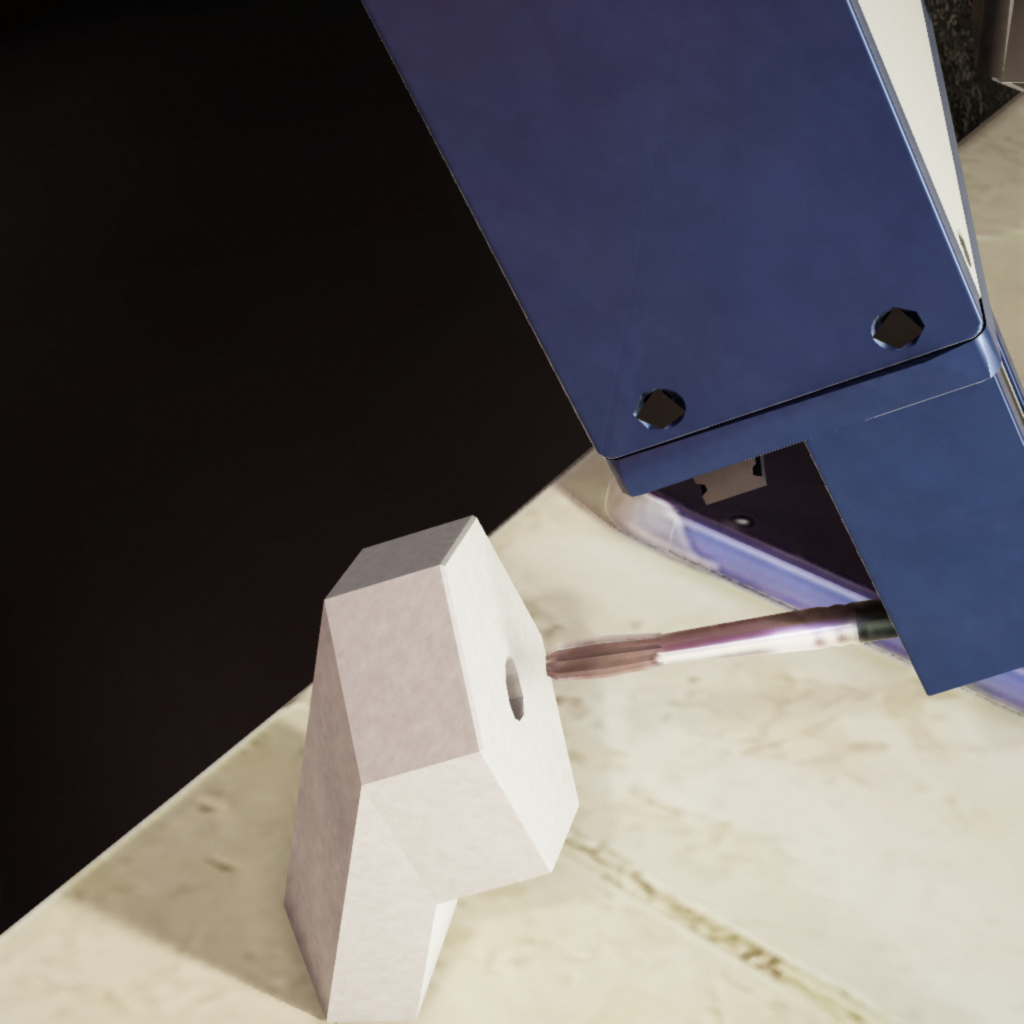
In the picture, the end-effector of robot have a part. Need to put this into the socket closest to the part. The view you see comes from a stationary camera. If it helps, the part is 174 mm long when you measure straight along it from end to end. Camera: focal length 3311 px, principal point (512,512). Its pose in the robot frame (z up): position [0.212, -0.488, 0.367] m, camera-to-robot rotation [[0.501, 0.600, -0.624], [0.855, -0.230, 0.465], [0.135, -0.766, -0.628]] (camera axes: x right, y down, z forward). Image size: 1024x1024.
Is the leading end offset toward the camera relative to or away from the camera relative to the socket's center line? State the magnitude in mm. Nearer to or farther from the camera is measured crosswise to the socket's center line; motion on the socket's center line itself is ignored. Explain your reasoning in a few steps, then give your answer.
Leading end at (546,664), socket at (514,689)
Gap along the axis ≈ 4.8 mm
Pushed straight in, it lands at (515,673)
Its miss has a component of 5.7 px away from the camera
Scale that way ≈ 1.65 px/mm
Offset = 5.7 / 1.65 = 3.5 mm
Final answer: Away, 3.5 mm
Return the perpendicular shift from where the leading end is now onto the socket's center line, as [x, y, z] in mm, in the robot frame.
[3.4, -2.3, 0.5]
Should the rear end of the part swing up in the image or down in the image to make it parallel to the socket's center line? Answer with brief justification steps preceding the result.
Leading end at (546,664)
30 mm back along its center line: (751,635)
If it were straight, that would be at (742,606)
The difference has a component of 30.2 px down in the image
At about 6.97 px/mm, that's 30.2 / 6.97 = 4.3 mm
Its rear end leans asin(4.3 / 30) = 8° that way, so its leading end points up in the image
Final answer: Up
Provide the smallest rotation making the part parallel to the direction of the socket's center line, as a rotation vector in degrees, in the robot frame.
[9, -5, 1]
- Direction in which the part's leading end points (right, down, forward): [-0.98, 0.14, 0.13]
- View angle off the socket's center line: 76°
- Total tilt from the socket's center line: 10°
